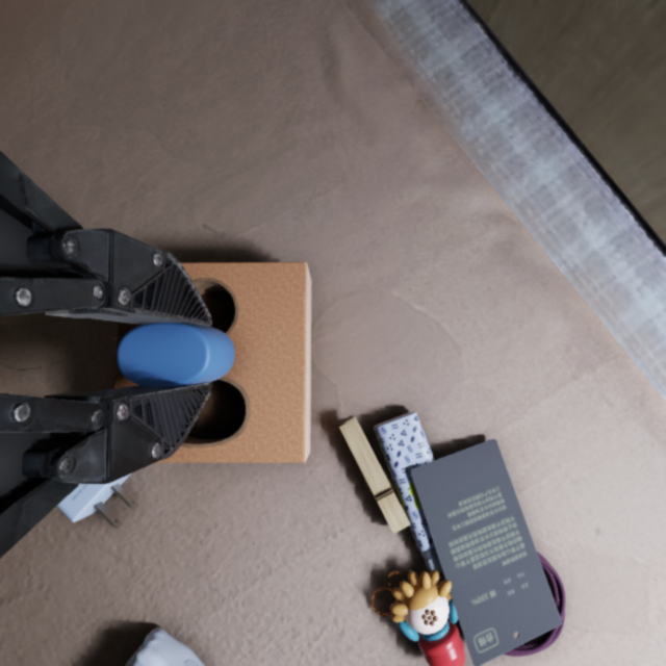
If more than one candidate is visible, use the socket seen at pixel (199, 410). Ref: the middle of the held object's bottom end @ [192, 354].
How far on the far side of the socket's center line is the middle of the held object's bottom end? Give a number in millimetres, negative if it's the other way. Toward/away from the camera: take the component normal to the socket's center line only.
+5.0

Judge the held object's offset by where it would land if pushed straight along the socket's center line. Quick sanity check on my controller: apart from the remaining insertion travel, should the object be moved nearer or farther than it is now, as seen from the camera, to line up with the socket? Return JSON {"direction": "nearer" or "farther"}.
{"direction": "nearer"}

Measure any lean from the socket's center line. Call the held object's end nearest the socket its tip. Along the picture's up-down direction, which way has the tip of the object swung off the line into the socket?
Upward

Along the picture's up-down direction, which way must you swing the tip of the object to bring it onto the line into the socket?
Downward

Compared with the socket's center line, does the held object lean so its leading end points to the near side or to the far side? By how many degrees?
Near side, 1°

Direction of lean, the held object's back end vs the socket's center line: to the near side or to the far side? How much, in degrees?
Far side, 1°

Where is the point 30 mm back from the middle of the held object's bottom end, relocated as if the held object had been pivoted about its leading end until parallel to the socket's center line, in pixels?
[167, 348]

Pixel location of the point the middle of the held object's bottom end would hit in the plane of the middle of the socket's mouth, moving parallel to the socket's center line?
[195, 355]

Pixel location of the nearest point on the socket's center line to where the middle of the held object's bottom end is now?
[196, 411]
